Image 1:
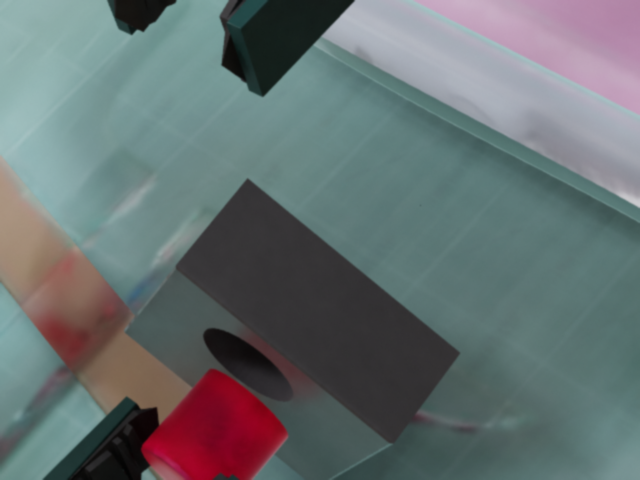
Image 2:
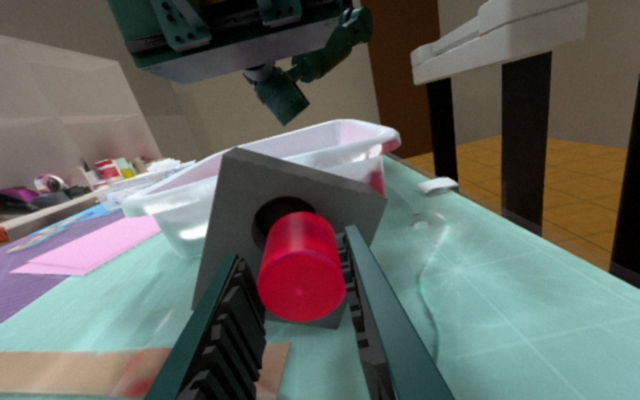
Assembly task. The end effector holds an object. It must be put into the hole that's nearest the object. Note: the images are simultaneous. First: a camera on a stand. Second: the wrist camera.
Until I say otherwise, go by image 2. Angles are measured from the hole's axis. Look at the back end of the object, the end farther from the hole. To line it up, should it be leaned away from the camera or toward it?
Toward it
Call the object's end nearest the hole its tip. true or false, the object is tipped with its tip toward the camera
true
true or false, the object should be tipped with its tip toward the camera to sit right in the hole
false
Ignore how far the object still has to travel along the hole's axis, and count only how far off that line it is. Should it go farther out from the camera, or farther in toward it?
Farther in toward the camera, 3 mm.
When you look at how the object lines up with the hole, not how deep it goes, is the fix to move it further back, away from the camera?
No
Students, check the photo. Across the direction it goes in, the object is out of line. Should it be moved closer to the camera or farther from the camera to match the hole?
Closer
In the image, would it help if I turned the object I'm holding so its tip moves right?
No
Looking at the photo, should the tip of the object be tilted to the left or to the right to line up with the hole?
To the left.
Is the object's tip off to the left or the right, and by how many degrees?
The right, 5°
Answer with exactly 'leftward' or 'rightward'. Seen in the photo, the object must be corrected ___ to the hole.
leftward
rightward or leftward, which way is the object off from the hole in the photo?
rightward
